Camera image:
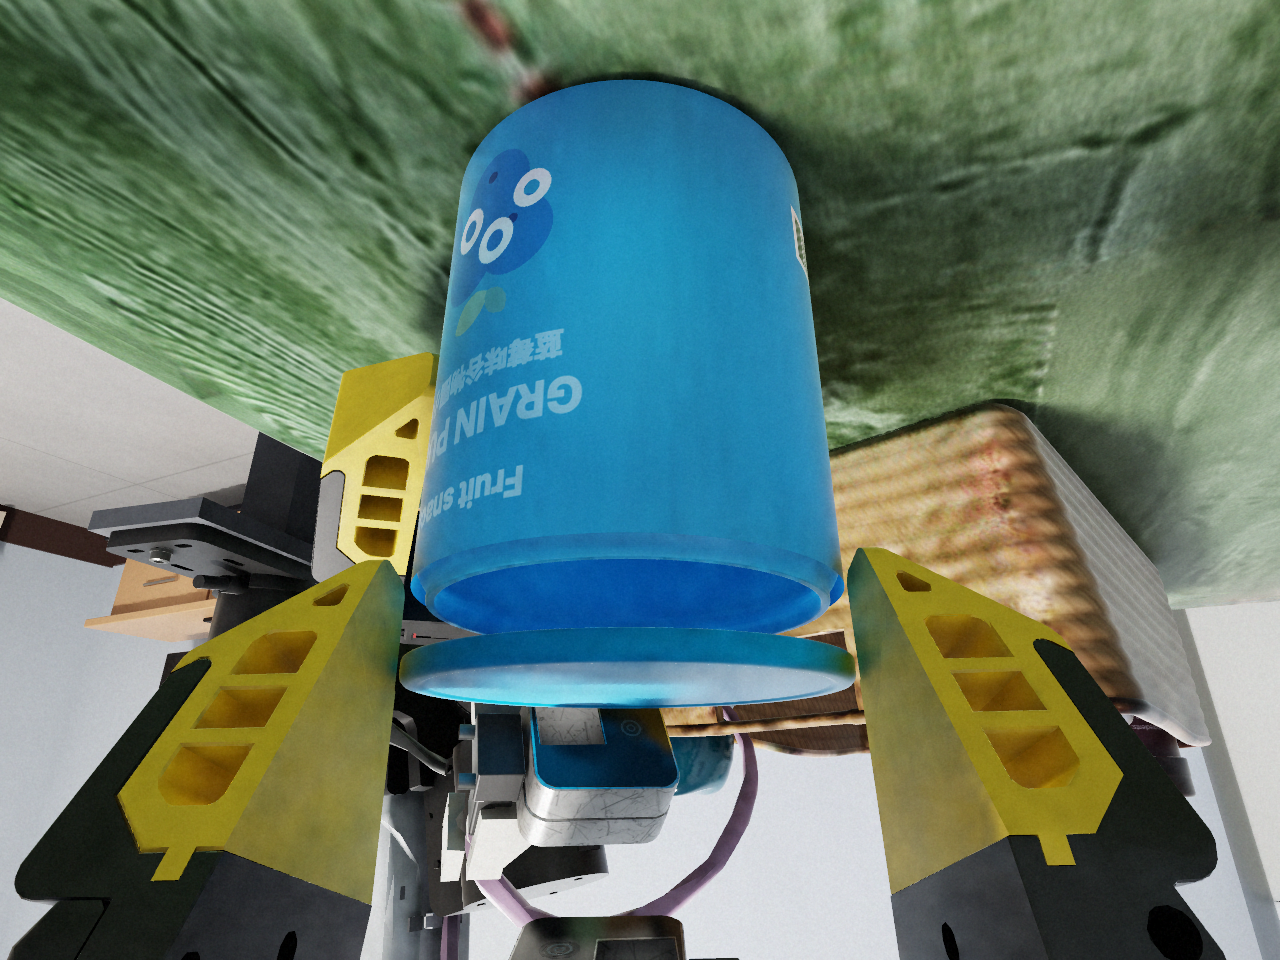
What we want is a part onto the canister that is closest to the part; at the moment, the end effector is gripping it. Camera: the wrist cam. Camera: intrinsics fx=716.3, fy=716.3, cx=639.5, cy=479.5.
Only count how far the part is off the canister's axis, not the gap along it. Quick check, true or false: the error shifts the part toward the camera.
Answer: False
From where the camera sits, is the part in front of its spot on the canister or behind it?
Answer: behind
